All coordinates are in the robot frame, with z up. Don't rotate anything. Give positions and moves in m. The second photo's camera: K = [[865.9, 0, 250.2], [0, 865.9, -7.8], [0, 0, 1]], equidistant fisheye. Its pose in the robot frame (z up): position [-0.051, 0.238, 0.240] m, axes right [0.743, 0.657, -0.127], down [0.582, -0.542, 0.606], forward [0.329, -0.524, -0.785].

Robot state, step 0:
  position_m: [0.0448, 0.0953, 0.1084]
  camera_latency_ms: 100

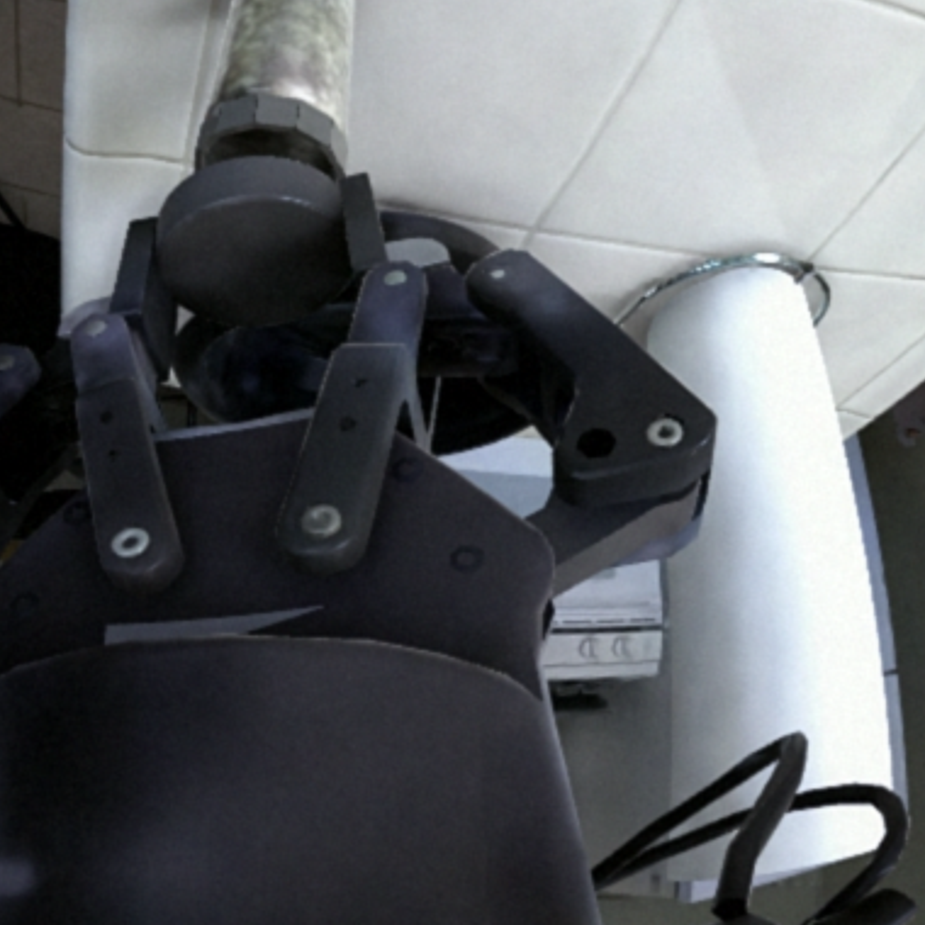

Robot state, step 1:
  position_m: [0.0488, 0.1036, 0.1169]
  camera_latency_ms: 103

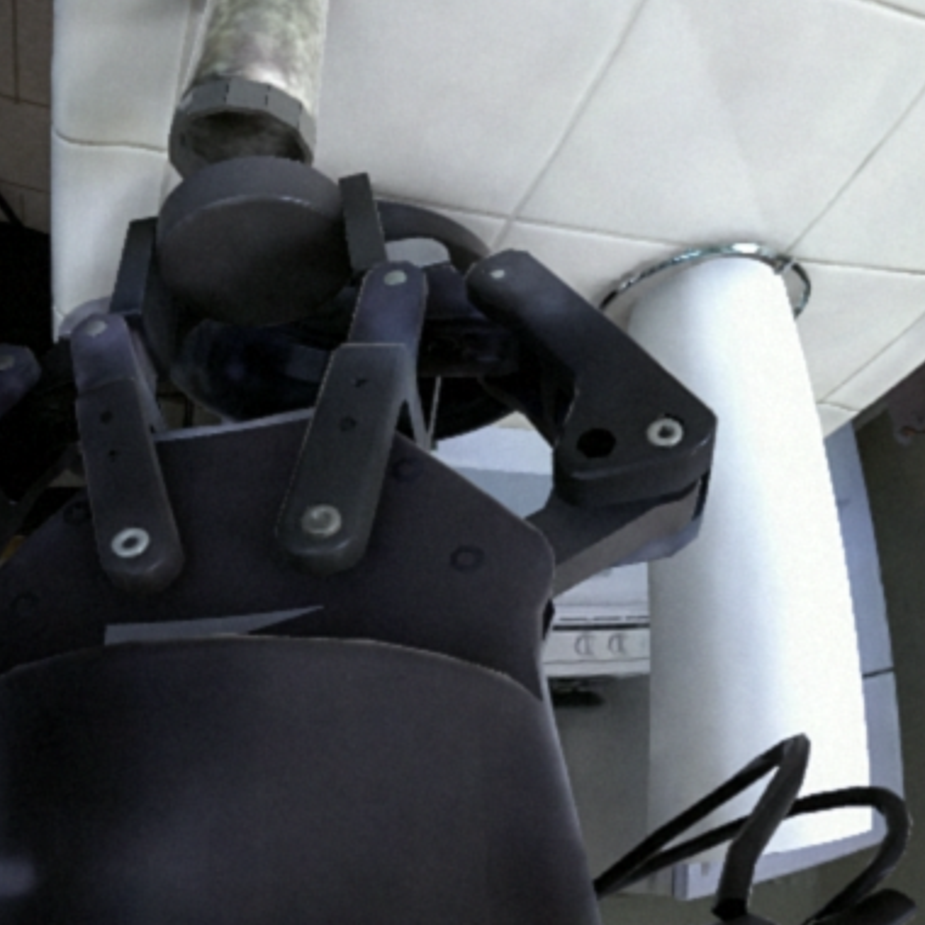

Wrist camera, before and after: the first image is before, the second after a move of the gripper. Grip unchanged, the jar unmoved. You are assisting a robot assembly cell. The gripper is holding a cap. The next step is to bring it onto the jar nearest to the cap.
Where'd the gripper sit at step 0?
[0.0448, 0.0953, 0.1084]
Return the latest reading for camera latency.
103 ms
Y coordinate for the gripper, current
0.1036
